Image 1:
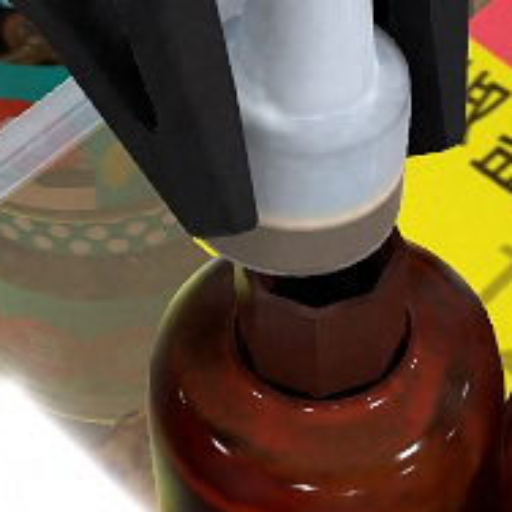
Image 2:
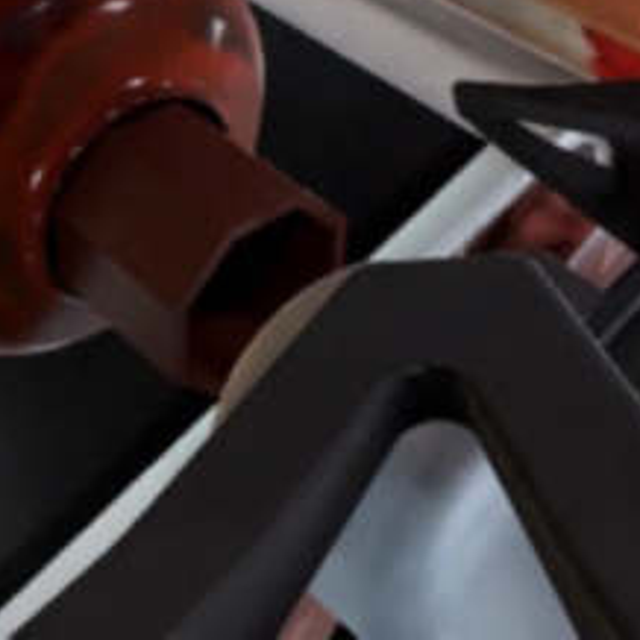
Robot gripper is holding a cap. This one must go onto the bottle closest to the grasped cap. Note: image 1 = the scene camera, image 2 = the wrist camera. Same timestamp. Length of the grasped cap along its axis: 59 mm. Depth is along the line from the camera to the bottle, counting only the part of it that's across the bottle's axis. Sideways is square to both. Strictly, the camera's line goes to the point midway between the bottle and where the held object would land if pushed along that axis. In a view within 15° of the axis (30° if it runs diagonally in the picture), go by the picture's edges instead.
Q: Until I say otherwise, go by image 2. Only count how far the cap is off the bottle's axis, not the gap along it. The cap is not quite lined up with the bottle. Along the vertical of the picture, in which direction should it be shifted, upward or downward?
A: Upward
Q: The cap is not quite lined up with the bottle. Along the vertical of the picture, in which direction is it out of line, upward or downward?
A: Downward
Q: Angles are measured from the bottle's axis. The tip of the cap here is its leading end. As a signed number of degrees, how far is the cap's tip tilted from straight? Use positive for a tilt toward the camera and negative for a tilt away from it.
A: -9°
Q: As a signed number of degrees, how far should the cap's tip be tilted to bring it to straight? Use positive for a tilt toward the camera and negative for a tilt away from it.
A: +9°
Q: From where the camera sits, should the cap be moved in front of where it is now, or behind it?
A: in front
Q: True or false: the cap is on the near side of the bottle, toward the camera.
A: False
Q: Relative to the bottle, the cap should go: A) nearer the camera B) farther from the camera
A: A
